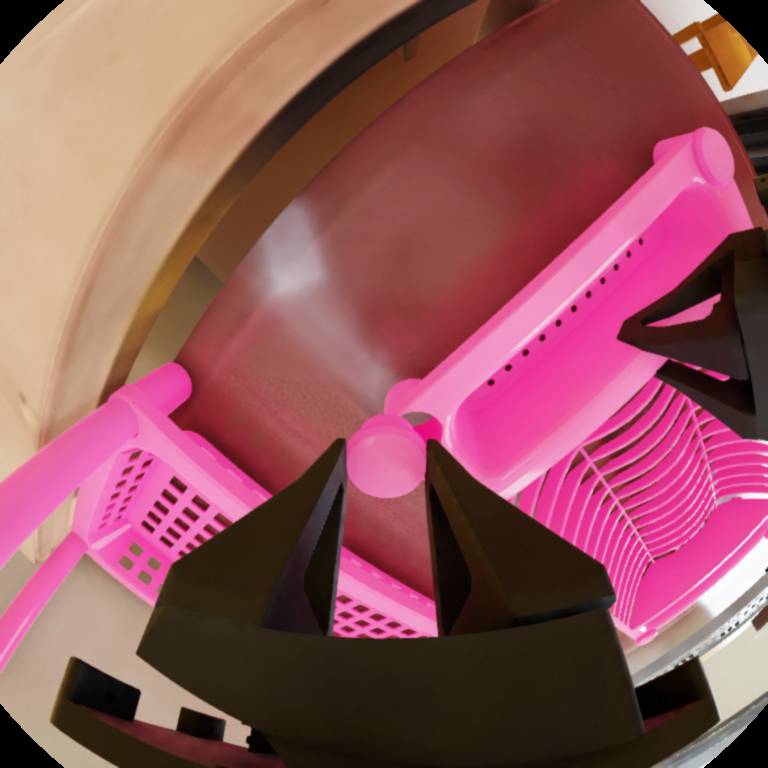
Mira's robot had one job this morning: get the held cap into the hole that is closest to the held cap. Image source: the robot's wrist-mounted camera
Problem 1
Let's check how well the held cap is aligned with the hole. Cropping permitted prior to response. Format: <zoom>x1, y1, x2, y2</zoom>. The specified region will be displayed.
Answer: <zoom>310, 340, 510, 540</zoom>
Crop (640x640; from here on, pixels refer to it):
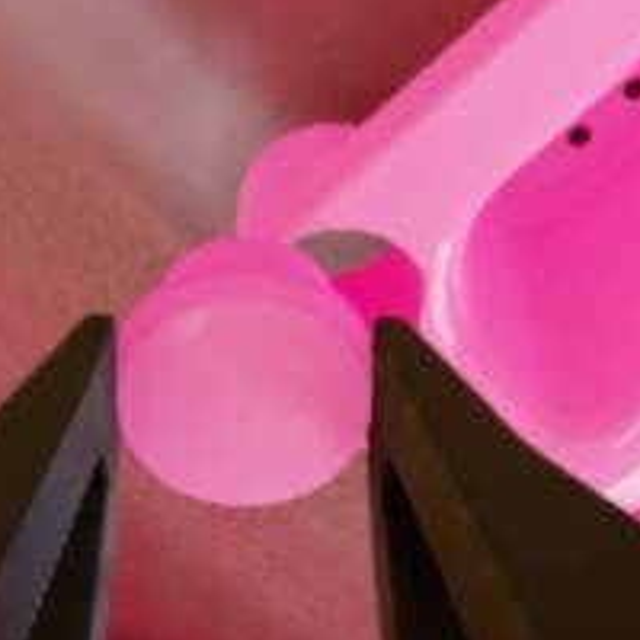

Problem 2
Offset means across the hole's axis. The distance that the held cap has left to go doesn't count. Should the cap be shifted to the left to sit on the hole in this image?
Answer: No

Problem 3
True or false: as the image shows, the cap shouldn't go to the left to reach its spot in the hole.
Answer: True

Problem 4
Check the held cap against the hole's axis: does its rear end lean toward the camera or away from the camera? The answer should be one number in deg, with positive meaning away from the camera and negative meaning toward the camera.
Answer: -1

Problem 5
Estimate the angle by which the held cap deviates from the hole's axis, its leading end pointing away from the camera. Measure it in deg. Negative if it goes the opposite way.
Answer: 1

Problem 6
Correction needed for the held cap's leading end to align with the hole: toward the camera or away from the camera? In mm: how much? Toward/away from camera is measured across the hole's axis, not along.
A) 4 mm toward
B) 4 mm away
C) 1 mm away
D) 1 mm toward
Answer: B

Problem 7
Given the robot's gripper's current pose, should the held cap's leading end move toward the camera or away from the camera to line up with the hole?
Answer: away
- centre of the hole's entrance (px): (339, 311)
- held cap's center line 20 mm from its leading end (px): (244, 409)
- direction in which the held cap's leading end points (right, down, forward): [0.02, -0.36, 0.93]
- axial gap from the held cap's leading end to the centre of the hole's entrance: 7 mm
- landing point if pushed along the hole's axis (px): (247, 288)
